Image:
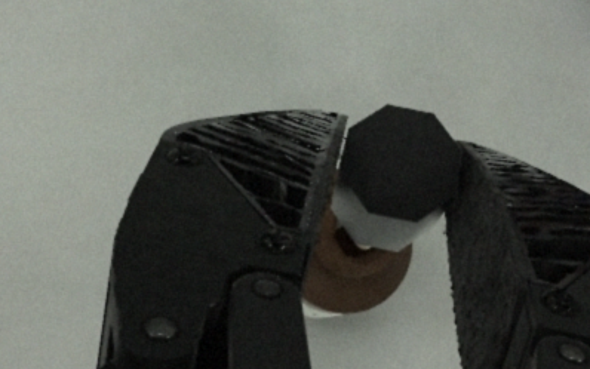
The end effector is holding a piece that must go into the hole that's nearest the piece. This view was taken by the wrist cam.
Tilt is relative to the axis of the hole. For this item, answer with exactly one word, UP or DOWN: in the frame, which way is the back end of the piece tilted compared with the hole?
UP

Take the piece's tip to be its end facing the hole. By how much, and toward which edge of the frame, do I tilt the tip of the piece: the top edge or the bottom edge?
9.6° toward the top edge

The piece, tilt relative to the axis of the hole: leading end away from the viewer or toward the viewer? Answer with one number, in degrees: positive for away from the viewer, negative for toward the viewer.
9.2

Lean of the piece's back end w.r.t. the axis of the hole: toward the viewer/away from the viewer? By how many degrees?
Toward, 9.2°

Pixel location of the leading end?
[363, 242]

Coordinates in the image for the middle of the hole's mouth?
[360, 232]

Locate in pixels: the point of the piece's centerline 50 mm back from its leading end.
[388, 189]

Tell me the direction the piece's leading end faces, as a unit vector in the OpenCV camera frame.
[-0.10, 0.37, 0.92]

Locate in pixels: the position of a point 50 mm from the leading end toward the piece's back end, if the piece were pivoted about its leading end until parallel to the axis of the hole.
[438, 213]

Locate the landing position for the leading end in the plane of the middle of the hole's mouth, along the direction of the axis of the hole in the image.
[362, 242]

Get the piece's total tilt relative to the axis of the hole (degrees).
13.3°
